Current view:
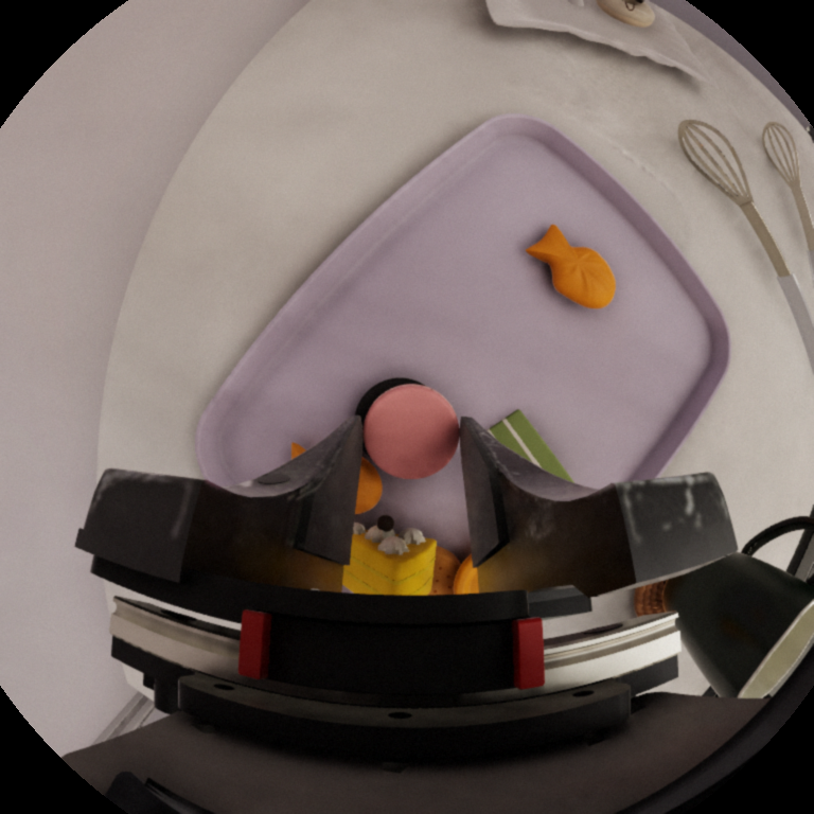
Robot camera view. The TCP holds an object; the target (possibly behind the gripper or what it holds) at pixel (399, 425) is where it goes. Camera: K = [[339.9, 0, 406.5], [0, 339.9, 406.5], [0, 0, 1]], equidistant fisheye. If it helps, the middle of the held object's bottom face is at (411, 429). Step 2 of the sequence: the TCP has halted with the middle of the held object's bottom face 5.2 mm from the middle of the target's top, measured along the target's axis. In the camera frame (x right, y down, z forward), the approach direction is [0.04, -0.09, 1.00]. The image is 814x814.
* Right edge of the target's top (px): (446, 425)
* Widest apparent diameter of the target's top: 93 px
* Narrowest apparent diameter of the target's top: 90 px
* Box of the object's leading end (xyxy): [366, 383, 457, 471]
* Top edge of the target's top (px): (399, 378)
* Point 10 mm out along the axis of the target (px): (398, 428)
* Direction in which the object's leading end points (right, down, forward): [0.03, -0.20, 0.98]
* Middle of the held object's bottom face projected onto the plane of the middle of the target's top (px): (411, 427)
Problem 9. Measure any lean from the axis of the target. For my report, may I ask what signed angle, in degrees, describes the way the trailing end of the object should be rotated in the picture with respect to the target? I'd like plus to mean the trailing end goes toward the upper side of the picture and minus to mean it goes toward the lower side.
+6°
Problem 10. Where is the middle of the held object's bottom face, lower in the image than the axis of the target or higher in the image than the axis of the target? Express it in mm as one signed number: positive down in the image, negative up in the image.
1.2
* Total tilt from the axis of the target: 6°
